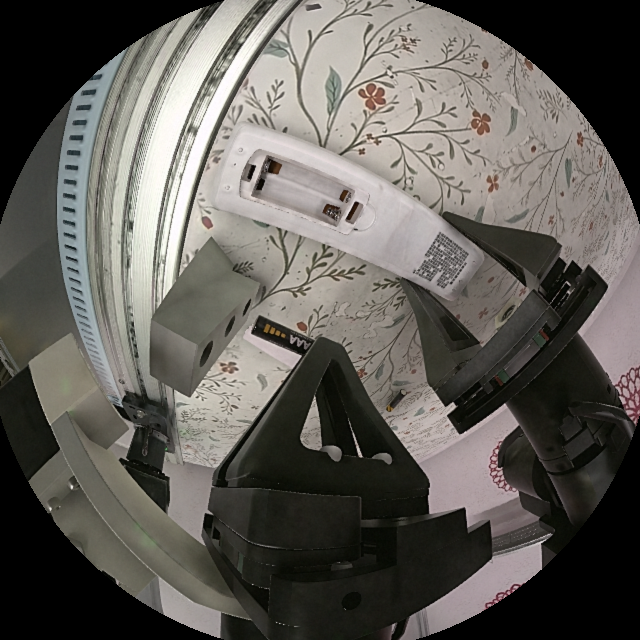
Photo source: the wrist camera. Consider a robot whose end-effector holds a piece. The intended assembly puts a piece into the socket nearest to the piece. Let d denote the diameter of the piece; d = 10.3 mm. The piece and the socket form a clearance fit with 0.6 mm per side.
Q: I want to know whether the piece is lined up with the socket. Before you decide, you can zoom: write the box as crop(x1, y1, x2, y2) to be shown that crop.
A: crop(180, 260, 320, 400)
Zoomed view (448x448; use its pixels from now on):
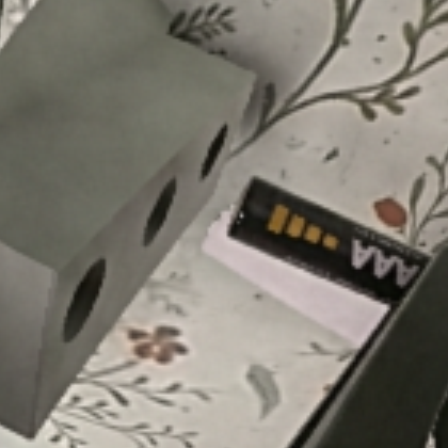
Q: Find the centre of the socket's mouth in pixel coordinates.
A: [160, 212]
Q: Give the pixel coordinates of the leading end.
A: [237, 204]
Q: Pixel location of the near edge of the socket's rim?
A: [152, 209]
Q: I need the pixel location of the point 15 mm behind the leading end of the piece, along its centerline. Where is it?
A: [326, 243]
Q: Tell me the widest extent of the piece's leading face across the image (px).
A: 69
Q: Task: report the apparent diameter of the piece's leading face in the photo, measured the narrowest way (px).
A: 5
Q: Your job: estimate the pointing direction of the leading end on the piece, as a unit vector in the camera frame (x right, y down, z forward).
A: [-0.85, -0.41, -0.32]
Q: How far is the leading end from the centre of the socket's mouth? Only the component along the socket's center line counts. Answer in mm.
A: 10 mm
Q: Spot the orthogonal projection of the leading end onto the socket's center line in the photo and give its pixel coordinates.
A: [220, 240]
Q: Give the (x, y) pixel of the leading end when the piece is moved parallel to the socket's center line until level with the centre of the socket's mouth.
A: [177, 176]
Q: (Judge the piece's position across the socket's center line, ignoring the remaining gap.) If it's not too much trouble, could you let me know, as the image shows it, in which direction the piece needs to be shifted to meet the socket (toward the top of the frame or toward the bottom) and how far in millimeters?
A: Toward the bottom of the frame, 6 mm
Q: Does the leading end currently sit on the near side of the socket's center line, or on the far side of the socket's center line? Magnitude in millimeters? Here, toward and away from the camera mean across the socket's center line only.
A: Unclear from this view: probably between 1 mm to the near side and 9 mm to the far side. A closer look or another angle would help.
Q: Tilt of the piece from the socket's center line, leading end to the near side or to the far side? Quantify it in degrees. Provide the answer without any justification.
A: 11 degrees to the near side
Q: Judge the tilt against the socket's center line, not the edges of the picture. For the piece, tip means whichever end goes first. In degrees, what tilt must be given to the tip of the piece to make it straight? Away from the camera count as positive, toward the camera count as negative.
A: +11°
